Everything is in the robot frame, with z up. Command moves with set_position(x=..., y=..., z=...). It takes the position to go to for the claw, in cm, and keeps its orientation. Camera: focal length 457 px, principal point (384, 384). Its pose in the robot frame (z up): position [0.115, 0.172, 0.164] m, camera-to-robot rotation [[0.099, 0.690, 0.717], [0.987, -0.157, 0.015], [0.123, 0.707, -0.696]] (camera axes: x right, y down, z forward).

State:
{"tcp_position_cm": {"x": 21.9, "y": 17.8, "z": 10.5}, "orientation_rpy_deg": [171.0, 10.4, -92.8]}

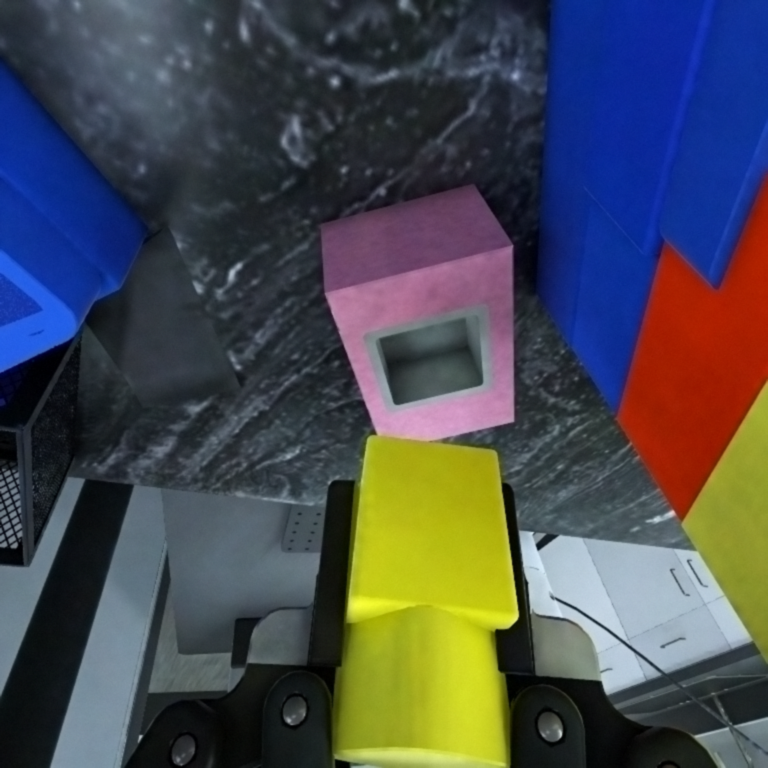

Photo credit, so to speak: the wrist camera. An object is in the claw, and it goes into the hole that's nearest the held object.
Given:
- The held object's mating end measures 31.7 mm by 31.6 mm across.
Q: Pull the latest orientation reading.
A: [171.0, 10.4, -92.8]
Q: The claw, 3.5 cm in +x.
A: set_position(x=25.4, y=17.8, z=10.5)
